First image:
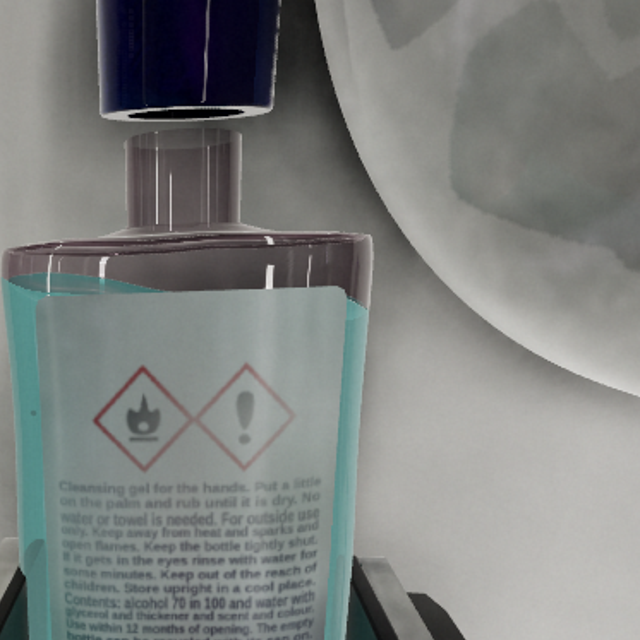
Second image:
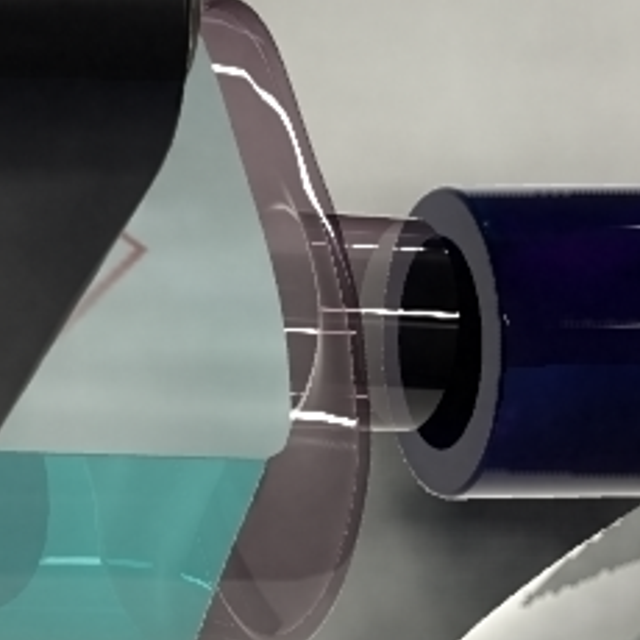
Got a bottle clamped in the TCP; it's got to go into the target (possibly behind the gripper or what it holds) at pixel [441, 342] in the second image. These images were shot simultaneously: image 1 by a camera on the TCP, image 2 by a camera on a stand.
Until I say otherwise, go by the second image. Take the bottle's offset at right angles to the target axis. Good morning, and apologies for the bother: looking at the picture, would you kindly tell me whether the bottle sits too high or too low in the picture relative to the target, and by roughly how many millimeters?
Too high, by 1.3 mm
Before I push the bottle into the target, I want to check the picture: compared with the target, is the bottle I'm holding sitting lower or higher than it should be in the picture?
higher
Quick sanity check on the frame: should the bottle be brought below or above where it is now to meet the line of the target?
Below
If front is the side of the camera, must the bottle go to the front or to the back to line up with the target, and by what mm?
To the back, 1.2 mm.
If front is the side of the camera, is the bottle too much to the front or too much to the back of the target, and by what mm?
Too much to the front, 1.2 mm.
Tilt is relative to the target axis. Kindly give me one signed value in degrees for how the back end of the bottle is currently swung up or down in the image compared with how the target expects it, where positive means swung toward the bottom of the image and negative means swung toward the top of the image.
-3°
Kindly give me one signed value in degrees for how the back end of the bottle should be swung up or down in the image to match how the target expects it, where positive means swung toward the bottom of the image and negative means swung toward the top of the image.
+3°
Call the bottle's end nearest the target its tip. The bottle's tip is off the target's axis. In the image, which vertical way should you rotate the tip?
Up
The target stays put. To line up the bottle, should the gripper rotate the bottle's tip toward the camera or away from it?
Rotate the tip 4° toward the camera.
